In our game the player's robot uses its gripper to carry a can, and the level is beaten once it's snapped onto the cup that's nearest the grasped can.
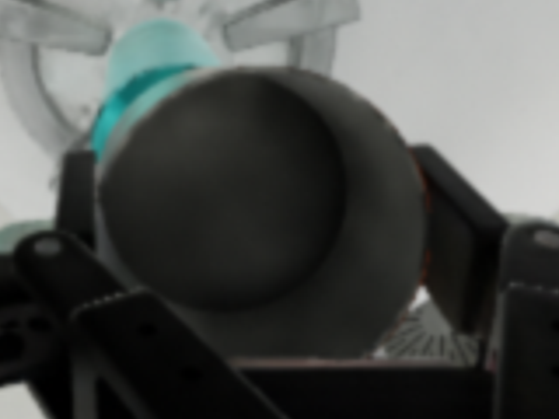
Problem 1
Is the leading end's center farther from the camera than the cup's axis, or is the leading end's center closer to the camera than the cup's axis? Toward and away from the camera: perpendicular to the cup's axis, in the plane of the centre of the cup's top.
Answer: Farther
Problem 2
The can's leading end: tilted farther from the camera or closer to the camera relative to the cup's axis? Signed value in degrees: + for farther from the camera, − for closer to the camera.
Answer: 17.9
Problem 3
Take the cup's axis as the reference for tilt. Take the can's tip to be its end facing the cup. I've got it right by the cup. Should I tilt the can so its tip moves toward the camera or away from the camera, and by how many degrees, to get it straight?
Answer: Tip toward the camera, 17.9°
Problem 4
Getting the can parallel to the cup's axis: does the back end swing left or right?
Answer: Left
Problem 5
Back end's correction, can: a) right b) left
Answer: b
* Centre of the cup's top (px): [176, 147]
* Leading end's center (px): [218, 188]
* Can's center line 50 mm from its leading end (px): [254, 228]
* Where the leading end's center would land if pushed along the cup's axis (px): [212, 167]
